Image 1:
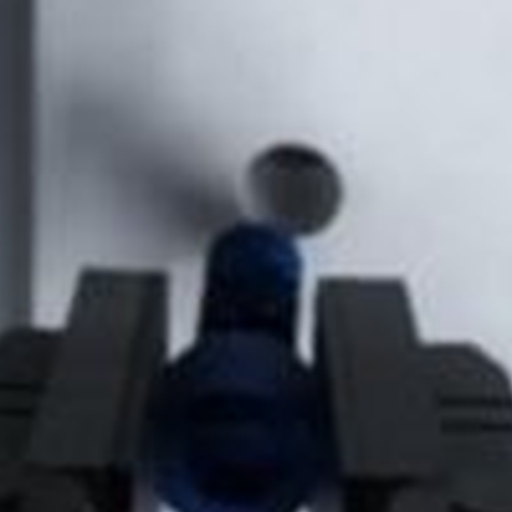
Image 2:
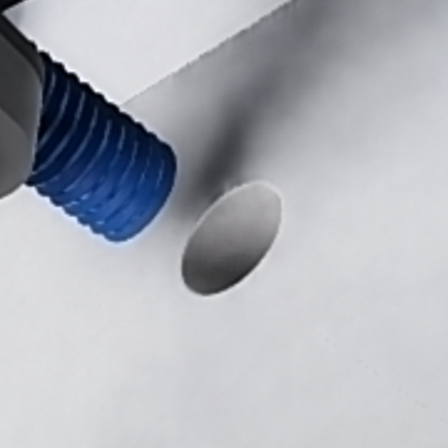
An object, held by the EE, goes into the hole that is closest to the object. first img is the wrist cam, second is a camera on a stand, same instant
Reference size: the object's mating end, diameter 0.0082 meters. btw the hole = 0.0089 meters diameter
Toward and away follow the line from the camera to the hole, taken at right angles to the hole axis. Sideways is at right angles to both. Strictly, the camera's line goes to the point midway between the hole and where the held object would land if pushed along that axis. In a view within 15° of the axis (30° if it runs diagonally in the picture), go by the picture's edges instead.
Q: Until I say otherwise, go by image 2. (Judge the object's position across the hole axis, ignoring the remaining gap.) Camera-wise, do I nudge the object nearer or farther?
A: nearer
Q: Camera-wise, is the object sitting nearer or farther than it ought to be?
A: farther
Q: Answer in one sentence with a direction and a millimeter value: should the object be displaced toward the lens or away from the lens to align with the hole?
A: It should be displaced 5 mm toward the lens.
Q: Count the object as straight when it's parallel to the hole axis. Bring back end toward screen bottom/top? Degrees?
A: Toward screen top, 2°
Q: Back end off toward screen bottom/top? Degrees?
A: Toward screen bottom, 2°
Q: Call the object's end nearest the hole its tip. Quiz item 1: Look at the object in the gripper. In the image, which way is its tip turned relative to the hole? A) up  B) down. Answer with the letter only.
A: A
